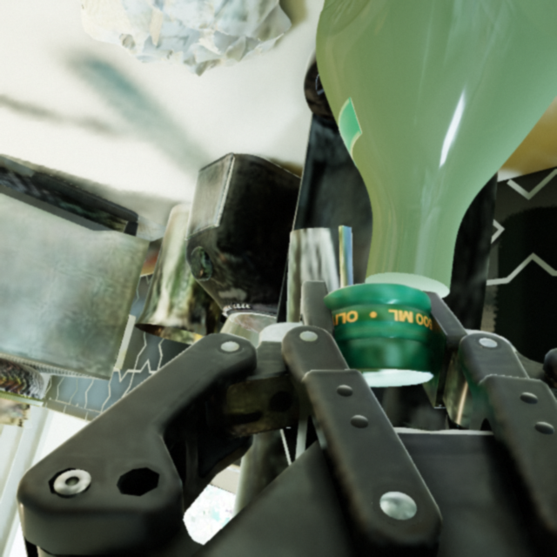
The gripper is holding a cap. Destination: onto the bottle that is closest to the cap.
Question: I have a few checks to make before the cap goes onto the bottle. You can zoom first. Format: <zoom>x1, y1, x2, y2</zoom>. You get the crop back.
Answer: <zoom>250, 190, 480, 420</zoom>
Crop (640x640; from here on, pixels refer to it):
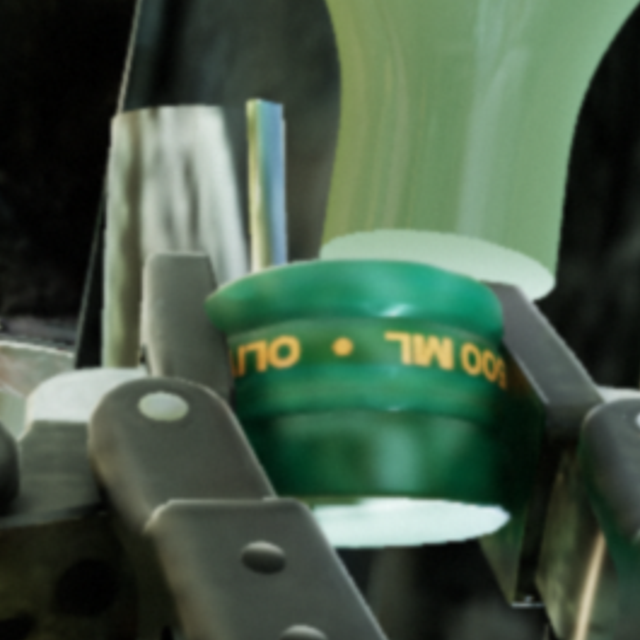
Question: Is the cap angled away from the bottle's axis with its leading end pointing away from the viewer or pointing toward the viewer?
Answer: away
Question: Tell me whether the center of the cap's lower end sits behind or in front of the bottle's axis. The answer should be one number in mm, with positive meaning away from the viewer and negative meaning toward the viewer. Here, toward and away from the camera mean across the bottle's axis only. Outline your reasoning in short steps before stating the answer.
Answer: Leading end at [347, 303], bottle at [434, 270]
Gap along the axis ≈ 7.2 mm
Pushed straight on, it lands at [357, 238]
Its miss has a component of 20.8 px toward the viewer
Scale that way ≈ 2.91 px/mm
Offset = 20.8 / 2.91 = 7.1 mm
Answer: -7.1
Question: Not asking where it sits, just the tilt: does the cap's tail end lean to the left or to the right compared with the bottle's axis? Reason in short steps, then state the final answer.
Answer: Leading end at [347, 303]
20 mm back along its center line: [354, 492]
If it were straight, that would be at [319, 490]
The difference has a component of 35.3 px to the right
At about 10.1 px/mm, that's 35.3 / 10.1 = 3.5 mm
Its tail end leans asin(3.5 / 20) = 10° that way, so its leading end points to the left
Answer: right
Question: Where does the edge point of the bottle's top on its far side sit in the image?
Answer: [427, 303]
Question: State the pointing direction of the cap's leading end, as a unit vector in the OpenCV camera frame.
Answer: [0.03, -0.94, 0.35]
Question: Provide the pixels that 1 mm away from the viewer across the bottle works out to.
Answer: 2.8
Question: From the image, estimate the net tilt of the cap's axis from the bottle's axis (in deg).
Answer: 10
